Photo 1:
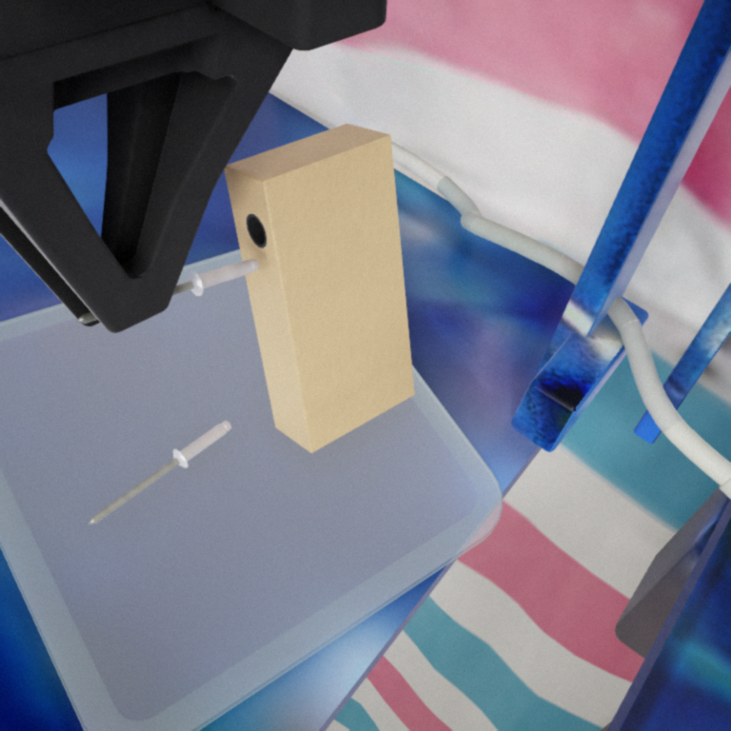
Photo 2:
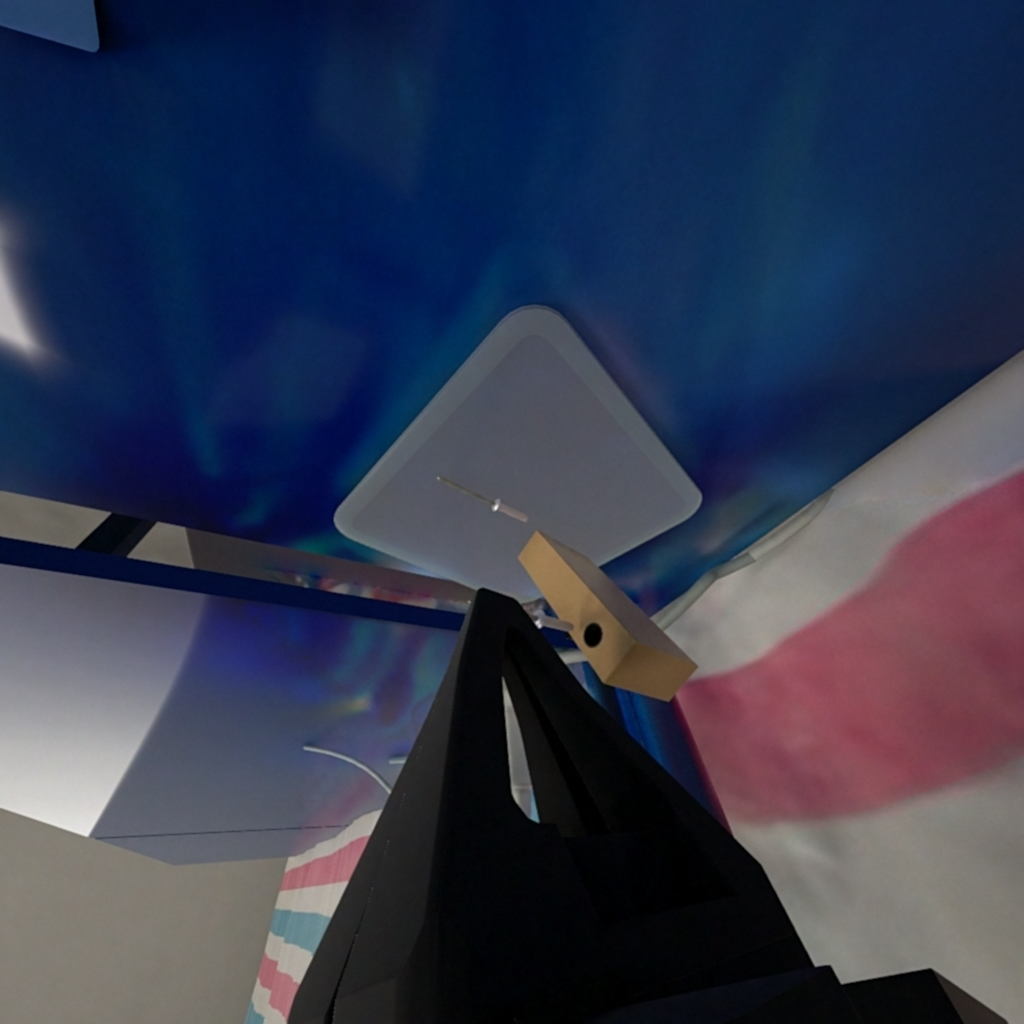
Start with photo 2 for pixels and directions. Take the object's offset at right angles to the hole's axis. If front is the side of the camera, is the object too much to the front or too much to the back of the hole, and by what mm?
Too much to the back, 7.4 mm.

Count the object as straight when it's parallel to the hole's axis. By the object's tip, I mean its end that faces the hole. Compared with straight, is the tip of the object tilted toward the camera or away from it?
The tip is tilted 4° away from the camera.

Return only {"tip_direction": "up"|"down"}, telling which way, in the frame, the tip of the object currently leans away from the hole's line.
{"tip_direction": "up"}
